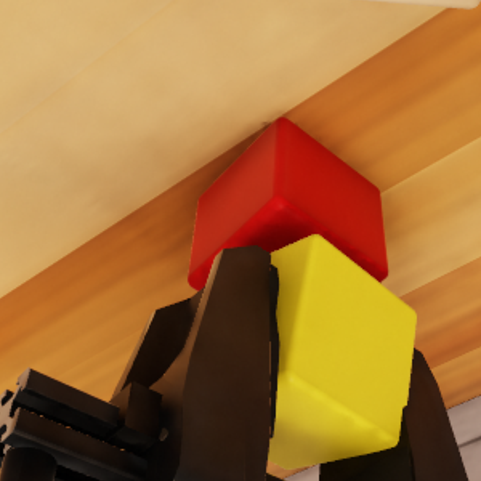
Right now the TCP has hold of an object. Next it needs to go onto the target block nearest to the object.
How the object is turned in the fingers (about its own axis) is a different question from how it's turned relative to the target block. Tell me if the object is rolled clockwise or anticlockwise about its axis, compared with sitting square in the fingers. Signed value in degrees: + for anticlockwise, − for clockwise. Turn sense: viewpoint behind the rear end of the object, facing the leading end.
-6
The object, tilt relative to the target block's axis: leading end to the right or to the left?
Right
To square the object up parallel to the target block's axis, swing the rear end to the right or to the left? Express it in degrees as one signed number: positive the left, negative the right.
-9
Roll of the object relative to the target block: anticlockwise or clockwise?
Clockwise
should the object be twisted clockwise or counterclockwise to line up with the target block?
counterclockwise
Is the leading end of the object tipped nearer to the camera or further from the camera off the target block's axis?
Nearer
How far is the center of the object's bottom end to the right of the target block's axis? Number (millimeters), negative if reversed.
5
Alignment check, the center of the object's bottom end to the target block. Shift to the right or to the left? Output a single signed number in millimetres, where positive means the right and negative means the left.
-5
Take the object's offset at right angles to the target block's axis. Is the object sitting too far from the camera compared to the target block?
No
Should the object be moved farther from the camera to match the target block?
Yes
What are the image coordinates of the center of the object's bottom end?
[313, 294]
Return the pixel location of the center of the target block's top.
[288, 282]
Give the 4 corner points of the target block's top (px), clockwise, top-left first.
[183, 287], [278, 199], [392, 278], [296, 351]
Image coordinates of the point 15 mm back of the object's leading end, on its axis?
[301, 361]
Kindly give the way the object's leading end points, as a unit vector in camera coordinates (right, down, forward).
[0.13, -0.88, 0.46]
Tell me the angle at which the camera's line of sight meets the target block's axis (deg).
44°
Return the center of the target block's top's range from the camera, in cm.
16.9 cm
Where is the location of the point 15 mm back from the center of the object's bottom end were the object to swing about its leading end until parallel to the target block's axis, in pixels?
[314, 352]
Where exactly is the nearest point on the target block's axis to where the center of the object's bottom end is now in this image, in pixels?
[288, 304]
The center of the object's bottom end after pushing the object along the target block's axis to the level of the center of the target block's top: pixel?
[312, 272]
